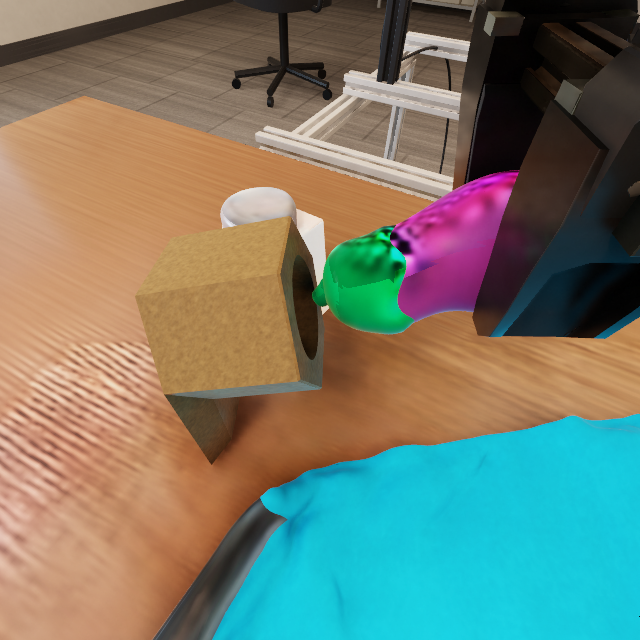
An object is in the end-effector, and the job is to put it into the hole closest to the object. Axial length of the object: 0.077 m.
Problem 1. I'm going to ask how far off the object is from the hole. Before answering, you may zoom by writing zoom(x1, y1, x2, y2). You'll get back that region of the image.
zoom(240, 150, 570, 480)
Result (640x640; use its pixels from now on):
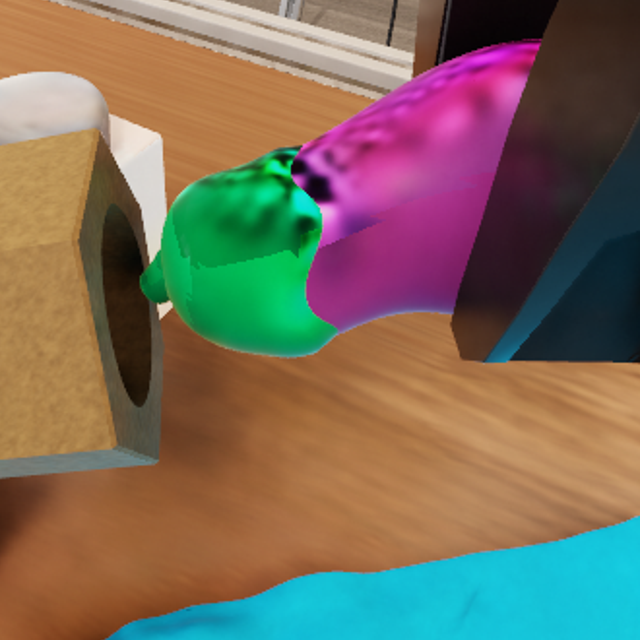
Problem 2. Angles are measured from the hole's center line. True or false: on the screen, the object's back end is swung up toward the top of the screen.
True
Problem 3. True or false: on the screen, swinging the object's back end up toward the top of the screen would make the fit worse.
True
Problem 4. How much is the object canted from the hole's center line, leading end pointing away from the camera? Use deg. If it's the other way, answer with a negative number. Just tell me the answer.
0
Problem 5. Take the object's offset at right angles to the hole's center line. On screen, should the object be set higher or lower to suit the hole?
lower
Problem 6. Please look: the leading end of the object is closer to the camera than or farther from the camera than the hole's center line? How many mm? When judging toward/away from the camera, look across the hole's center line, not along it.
0 mm
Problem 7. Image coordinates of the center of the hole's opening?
(131, 305)
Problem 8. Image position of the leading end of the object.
(141, 287)
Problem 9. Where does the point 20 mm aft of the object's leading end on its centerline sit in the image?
(283, 256)
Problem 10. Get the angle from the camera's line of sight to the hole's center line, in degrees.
78
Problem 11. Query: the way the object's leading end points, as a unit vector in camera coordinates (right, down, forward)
[-0.96, 0.20, 0.19]
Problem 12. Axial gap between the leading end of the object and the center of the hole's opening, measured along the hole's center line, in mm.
2 mm
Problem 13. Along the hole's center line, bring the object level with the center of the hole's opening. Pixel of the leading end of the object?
(128, 289)
